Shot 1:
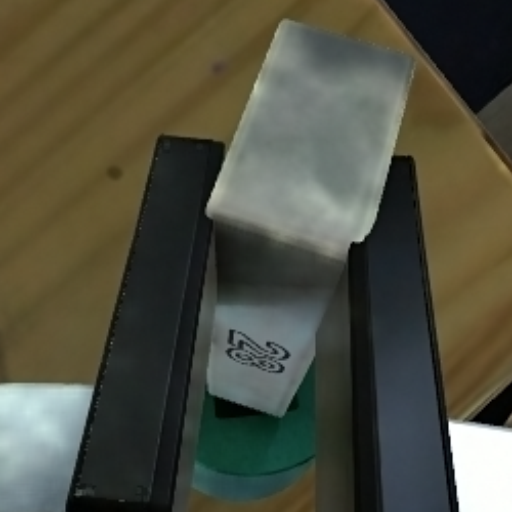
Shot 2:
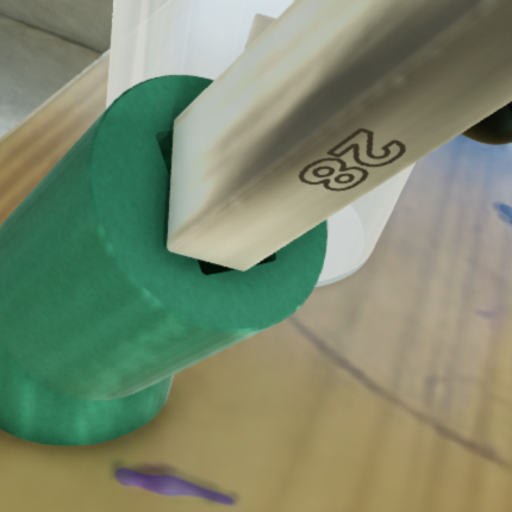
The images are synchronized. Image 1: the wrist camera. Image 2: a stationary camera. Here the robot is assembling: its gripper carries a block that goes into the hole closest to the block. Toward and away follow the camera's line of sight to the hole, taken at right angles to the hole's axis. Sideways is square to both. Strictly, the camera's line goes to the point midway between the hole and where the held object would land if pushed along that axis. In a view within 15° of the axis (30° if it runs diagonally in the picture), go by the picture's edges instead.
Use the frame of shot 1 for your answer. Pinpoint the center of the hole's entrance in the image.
(250, 347)
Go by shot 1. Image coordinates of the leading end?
(264, 344)
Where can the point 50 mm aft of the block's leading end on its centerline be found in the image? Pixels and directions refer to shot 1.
(291, 237)
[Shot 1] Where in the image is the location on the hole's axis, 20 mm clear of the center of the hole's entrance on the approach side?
(255, 313)
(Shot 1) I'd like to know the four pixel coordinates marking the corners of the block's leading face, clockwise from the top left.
(247, 276), (317, 298), (282, 419), (206, 394)
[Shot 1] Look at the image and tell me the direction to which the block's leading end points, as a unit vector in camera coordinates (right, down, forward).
[-0.07, 0.46, 0.89]
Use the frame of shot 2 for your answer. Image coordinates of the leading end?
(208, 195)
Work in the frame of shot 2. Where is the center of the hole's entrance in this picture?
(216, 197)
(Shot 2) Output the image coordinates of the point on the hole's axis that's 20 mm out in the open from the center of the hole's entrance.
(285, 146)
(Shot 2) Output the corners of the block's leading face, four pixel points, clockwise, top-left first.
(172, 119), (247, 144), (245, 273), (164, 252)
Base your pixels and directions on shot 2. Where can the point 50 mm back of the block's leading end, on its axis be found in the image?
(411, 31)
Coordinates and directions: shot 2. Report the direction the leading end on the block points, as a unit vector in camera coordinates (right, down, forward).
[-0.46, 0.35, 0.81]
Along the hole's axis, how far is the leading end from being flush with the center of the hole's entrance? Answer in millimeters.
1.4 mm
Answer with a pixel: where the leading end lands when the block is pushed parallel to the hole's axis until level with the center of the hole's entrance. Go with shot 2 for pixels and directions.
(203, 198)
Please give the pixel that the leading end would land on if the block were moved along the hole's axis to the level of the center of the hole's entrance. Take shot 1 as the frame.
(263, 346)
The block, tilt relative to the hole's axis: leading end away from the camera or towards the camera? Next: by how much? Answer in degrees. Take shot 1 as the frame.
away, 1°
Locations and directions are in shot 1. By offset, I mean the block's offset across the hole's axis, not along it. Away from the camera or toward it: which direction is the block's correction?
Toward the camera.
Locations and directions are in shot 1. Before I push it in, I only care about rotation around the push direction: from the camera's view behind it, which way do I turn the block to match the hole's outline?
Counterclockwise
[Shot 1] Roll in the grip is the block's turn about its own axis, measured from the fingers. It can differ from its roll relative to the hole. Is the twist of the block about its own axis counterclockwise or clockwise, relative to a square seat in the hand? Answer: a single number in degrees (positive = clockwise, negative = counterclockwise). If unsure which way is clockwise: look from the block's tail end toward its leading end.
12
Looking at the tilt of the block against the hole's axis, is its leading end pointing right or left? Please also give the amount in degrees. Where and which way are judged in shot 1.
left, 1°
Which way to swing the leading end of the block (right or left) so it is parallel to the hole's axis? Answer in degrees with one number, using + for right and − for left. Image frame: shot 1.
1
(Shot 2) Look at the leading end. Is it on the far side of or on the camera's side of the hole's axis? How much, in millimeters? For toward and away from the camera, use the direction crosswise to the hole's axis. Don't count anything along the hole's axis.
camera's side, 2.4 mm
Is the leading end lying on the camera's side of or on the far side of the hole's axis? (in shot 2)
camera's side
